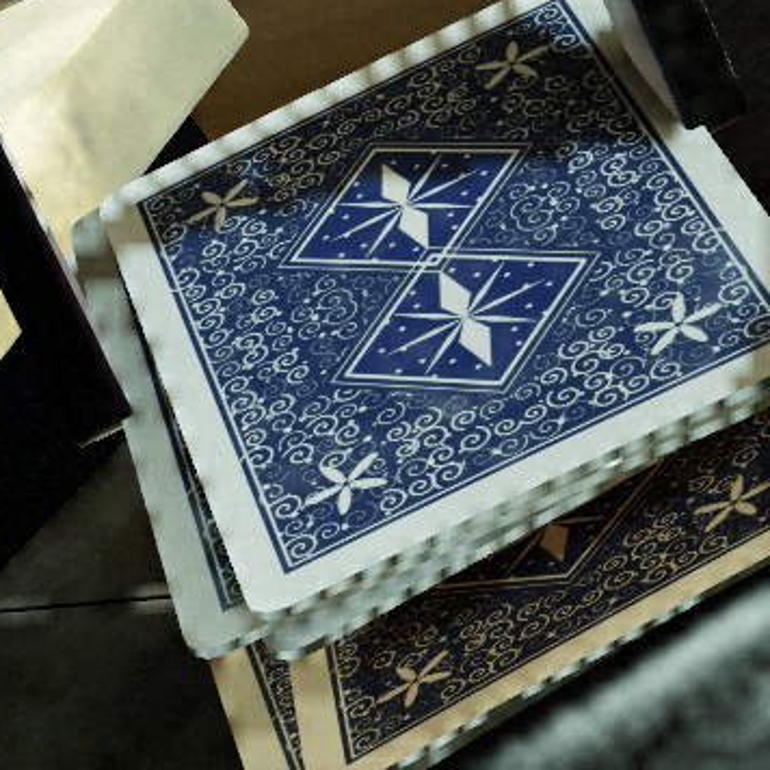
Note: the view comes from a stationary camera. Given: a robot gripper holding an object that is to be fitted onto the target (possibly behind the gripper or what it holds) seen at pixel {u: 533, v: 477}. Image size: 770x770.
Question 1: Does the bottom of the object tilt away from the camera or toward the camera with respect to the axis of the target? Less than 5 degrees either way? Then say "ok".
away
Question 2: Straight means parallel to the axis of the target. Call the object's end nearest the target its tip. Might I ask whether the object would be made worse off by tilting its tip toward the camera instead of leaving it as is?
No
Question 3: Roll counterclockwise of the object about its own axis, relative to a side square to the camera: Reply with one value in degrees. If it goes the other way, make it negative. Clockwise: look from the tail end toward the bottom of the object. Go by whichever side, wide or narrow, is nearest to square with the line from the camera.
2
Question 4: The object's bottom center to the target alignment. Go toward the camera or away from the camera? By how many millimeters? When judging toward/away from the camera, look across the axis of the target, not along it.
toward, 4 mm
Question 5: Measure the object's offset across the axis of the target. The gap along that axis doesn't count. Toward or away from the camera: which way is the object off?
Away from the camera
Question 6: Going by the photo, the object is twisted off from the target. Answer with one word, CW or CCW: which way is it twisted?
CCW
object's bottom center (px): [414, 313]
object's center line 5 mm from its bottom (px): [397, 277]
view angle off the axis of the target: 67 degrees
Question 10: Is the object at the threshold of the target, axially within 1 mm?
no
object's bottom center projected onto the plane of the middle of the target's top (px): [513, 471]
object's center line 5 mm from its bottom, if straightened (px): [390, 275]
